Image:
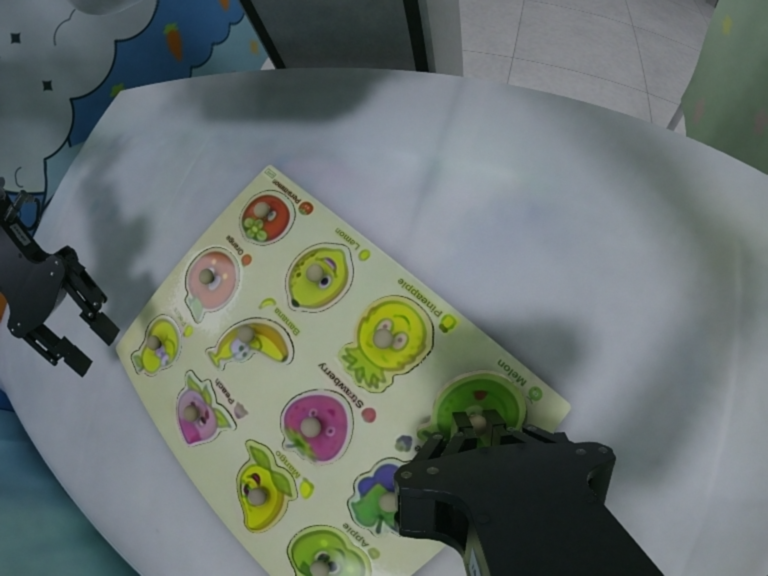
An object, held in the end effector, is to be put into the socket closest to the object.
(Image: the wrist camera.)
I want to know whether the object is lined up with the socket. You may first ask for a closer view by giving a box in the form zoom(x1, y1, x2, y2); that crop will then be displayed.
zoom(350, 290, 580, 520)
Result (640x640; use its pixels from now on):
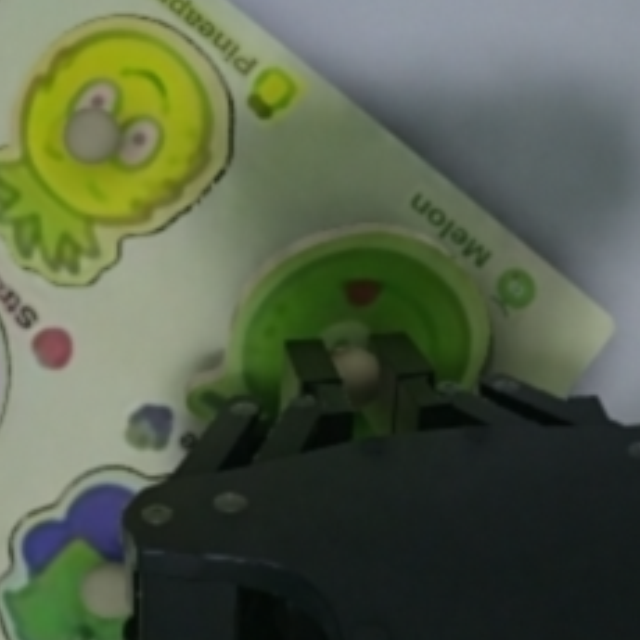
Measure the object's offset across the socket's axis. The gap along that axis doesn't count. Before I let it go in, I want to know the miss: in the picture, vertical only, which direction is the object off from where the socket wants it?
Up
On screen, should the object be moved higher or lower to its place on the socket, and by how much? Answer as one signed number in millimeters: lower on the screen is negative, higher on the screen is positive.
-1.8 mm
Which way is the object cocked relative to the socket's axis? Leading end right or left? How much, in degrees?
9.1° left
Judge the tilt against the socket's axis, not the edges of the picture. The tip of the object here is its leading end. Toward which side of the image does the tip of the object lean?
Left
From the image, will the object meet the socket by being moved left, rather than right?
No
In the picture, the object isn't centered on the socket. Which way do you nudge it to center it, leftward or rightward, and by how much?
Rightward, 4.2 mm
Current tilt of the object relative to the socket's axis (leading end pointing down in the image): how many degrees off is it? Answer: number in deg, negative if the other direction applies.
-31.5
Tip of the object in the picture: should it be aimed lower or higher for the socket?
lower
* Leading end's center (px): [336, 365]
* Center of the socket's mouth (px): [352, 368]
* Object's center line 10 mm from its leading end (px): [346, 393]
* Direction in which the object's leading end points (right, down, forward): [0.01, -0.23, 0.97]
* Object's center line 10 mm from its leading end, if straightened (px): [338, 367]
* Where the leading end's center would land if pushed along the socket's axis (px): [333, 361]
